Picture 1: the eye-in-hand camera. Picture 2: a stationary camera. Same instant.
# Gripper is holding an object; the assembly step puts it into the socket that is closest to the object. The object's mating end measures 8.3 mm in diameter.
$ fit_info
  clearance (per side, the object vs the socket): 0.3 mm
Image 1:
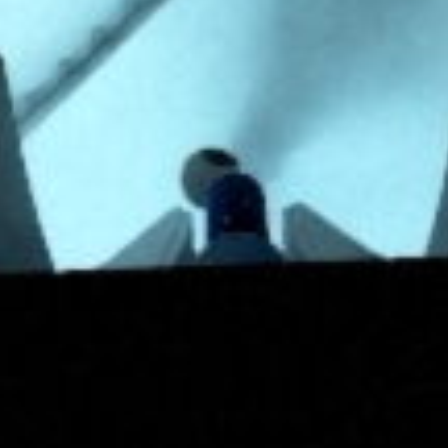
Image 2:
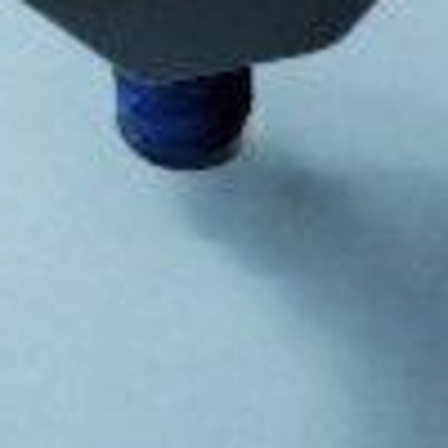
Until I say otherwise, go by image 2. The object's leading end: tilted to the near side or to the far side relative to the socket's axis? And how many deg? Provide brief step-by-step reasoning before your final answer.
If it were straight, the object would be seen about 37° from end-on
It's seen about 30° from end-on
Its back end leans 37 - 30 = 7° to the near side, so its leading end points to the far side
So: Far side, 7 degrees
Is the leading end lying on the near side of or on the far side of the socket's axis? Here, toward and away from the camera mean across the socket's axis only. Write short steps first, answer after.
Image 2: leading end at (185, 100), socket at (189, 112)
Image 1: leading end at (235, 200), socket at (211, 179)
Let g be the gap along the axis, d the offset away from image 2's camera, and s the offset to the right in image 2
s ≈ -0.2 mm
In image 2 it looks 0.7 mm out along the axis: 0.6 g + 0.8 d = 0.7
In image 1 it looks 3.9 mm across the axis (right is positive): -0.92 d - 0.39 s = 3.9
Solving: g = 6.7 mm, d = -4.2 mm
So: Near side
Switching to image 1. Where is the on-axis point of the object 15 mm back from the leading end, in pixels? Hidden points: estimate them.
(237, 258)
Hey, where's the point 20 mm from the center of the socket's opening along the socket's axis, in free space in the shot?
(191, 251)
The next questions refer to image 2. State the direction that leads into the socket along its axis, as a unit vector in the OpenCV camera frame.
[-0.06, 0.64, 0.77]
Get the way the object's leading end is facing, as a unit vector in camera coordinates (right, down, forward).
[-0.05, 0.53, 0.85]
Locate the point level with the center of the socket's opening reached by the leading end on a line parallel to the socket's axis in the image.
(188, 164)
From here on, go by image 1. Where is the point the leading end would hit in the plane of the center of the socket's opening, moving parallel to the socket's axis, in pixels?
(240, 178)
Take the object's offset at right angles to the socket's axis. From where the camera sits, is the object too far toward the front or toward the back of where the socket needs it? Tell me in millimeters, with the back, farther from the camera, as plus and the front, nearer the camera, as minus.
-1.3 mm
